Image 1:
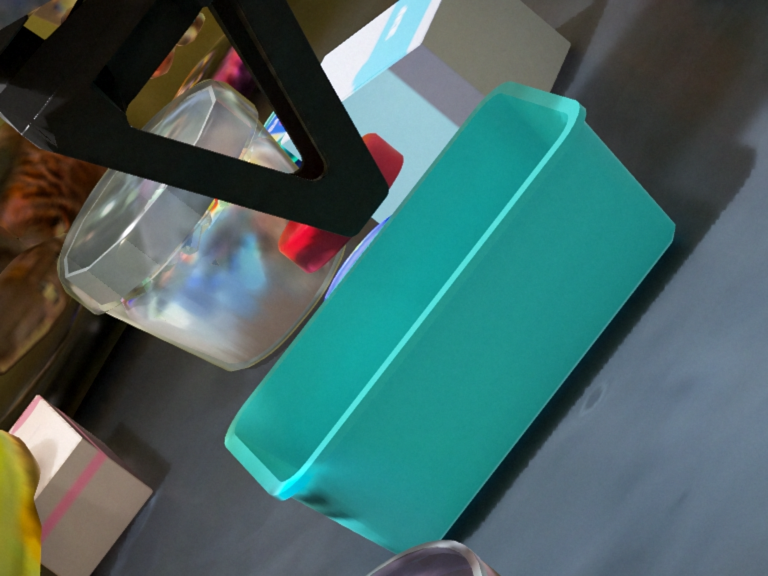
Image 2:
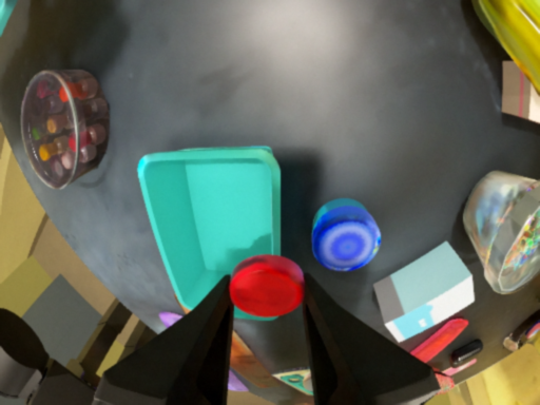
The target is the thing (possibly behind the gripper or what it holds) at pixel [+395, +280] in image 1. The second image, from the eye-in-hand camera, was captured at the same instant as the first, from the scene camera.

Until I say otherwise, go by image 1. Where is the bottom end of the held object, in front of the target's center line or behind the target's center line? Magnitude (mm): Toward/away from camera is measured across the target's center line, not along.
behind, 28.5 mm

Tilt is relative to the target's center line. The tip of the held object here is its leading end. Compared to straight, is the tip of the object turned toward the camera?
Yes

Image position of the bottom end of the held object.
(356, 215)

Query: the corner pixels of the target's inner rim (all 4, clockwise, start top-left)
(494, 90), (576, 116), (286, 489), (230, 430)

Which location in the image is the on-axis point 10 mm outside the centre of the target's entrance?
(362, 253)

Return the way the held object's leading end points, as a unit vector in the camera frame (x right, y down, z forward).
[0.76, 0.62, 0.17]

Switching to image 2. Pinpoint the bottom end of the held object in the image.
(267, 281)

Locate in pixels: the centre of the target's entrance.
(214, 254)

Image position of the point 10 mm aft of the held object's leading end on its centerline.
(267, 297)

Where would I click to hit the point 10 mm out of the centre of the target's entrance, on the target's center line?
(208, 267)

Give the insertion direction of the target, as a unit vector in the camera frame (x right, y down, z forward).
[0.11, -0.44, 0.89]

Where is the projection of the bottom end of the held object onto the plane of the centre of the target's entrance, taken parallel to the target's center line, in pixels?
(269, 269)

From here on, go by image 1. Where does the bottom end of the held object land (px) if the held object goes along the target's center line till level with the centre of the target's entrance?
(384, 237)
